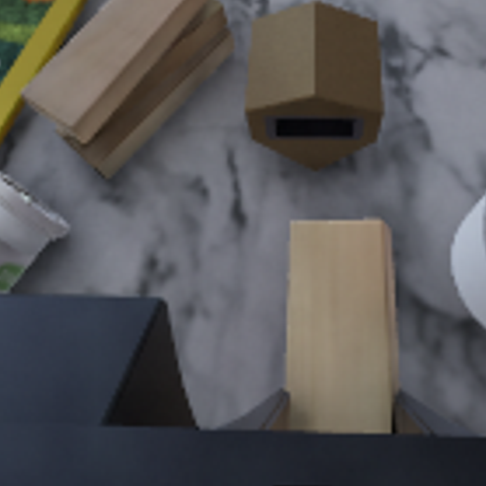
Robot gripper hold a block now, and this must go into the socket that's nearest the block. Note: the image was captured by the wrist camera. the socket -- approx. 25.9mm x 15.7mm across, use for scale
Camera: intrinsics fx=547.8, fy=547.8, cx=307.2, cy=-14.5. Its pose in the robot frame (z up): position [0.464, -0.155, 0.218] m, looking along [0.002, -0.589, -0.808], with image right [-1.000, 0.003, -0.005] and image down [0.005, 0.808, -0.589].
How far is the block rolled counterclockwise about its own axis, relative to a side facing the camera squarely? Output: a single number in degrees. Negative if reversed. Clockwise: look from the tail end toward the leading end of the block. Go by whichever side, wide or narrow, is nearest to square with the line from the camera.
12
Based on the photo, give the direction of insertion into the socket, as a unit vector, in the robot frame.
[-0.02, -1.00, 0.00]
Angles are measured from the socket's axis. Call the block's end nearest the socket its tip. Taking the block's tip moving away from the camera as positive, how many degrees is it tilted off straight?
-4°
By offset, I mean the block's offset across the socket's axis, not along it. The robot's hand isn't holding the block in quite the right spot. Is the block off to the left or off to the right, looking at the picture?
It's off to the right.
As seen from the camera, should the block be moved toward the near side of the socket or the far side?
far
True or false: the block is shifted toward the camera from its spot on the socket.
True
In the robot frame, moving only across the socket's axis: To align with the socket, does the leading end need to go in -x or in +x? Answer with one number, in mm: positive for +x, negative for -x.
7.6
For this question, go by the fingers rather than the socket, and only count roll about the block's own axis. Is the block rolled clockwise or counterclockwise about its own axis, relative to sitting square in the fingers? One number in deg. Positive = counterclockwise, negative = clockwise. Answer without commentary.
13
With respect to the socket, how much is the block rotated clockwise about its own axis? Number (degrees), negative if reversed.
-15
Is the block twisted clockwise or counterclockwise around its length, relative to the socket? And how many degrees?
15° counterclockwise
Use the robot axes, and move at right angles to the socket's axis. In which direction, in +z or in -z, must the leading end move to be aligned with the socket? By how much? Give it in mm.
Can't tell exactly from this view: probably between 16.0 mm -z and 3.0 mm -z. A closer look or another angle would help.
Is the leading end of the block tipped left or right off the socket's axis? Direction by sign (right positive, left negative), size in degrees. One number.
0
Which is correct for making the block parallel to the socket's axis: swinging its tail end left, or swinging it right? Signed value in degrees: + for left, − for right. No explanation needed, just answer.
0
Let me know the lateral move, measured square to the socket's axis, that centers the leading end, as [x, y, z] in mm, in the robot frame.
[7.6, -0.1, -13.3]
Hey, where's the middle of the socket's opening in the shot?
[314, 128]
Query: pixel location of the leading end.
[341, 224]
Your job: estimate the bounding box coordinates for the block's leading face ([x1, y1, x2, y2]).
[289, 218, 391, 229]
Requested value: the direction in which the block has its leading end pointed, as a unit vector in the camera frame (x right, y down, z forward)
[0.02, -0.85, 0.52]
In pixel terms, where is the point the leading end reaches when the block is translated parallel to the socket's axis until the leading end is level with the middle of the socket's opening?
[339, 112]
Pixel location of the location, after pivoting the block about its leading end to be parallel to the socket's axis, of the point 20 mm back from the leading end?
[343, 309]
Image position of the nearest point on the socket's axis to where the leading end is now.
[313, 234]
